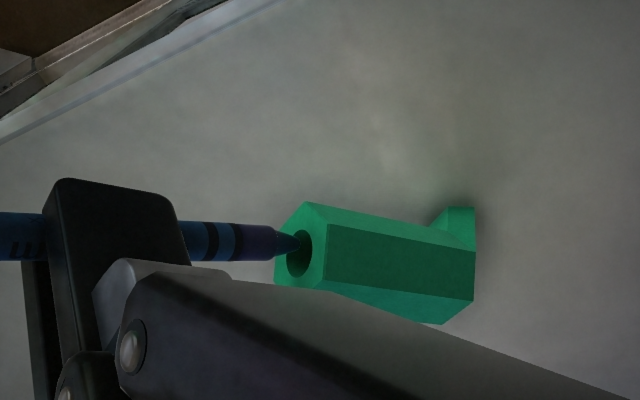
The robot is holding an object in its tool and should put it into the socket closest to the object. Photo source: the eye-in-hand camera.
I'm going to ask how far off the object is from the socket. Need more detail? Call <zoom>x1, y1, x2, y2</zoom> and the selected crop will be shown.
<zoom>190, 140, 390, 340</zoom>
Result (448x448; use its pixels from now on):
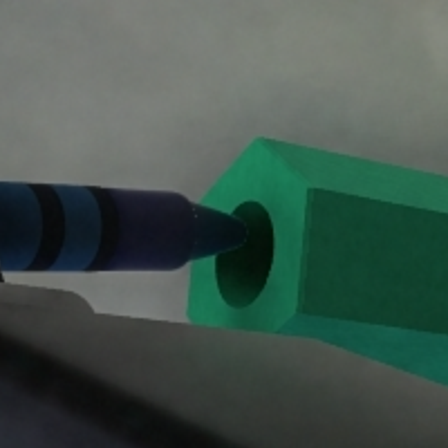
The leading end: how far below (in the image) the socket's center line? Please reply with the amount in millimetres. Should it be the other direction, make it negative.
-2.1
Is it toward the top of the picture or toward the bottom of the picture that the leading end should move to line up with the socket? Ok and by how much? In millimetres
down, 2.1 mm
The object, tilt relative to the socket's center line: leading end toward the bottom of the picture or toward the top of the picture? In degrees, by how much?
up, 6 degrees
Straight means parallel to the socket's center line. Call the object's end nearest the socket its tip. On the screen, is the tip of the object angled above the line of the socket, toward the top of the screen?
Yes
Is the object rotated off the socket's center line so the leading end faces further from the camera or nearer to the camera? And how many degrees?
further, 11 degrees
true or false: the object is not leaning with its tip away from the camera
false
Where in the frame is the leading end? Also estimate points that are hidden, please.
(242, 232)
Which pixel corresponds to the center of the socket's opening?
(244, 254)
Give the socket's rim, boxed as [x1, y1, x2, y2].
[215, 200, 274, 308]
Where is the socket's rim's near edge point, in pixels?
(272, 259)
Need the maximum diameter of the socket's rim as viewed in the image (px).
109 px
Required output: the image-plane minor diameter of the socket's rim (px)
57 px
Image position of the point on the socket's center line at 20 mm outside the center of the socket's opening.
(64, 224)
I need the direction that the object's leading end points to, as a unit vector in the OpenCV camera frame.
[0.73, 0.06, 0.69]
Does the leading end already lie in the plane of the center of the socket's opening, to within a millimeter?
yes
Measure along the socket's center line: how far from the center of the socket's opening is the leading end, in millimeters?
0.7 mm
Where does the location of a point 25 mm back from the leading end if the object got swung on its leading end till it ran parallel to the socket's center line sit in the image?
(13, 193)
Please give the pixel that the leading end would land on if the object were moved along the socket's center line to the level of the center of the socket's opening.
(248, 233)
